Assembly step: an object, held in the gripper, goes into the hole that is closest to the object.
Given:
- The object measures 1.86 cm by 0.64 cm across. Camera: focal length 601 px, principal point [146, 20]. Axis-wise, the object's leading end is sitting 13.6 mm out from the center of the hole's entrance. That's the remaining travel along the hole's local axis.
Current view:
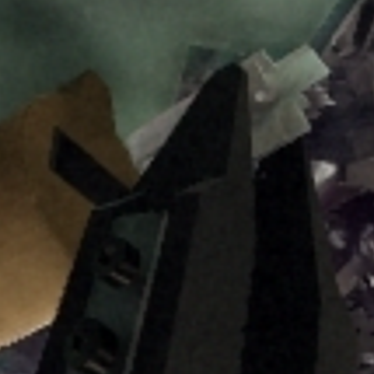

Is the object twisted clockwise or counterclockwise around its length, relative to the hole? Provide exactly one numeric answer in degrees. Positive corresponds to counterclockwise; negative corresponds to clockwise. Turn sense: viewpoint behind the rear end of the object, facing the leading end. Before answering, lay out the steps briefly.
Across its leading end, its midline runs from [153, 158] to [159, 184]
Matched to the hole, that would run from [155, 159] to [158, 183]
So it's rolled about 10° counterclockwise
Answer: 10
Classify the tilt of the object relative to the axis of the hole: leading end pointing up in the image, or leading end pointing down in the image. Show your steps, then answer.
Leading end at [156, 171]
30 mm back along its center line: [287, 90]
If it were straight, that would be at [290, 98]
The difference has a component of 8.2 px up in the image
At about 5.66 px/mm, that's 8.2 / 5.66 = 1.4 mm
Its rear end leans asin(1.4 / 30) = 3° that way, so its leading end points down in the image
Answer: Down
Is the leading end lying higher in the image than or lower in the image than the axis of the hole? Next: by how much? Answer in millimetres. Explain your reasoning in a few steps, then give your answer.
Leading end at [156, 171], hole at [94, 181]
Gap along the axis ≈ 13.6 mm
Pushed straight in, it lands at [102, 200]
Its miss has a component of 21.1 px down in the image
Scale that way ≈ 5.02 px/mm
Offset = 21.1 / 5.02 = 4.2 mm
Answer: Lower, 4.2 mm
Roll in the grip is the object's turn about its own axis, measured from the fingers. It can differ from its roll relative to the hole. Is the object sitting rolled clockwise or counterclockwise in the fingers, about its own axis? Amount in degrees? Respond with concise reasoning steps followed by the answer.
Across its leading end, its midline runs from [153, 158] to [159, 184]
Square in the fingers, that would run from [155, 159] to [158, 183]
So it's rolled about 10° counterclockwise
Answer: Counterclockwise, 10 deg
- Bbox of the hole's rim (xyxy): [54, 132, 128, 229]
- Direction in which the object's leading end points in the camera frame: [-0.79, 0.56, 0.27]
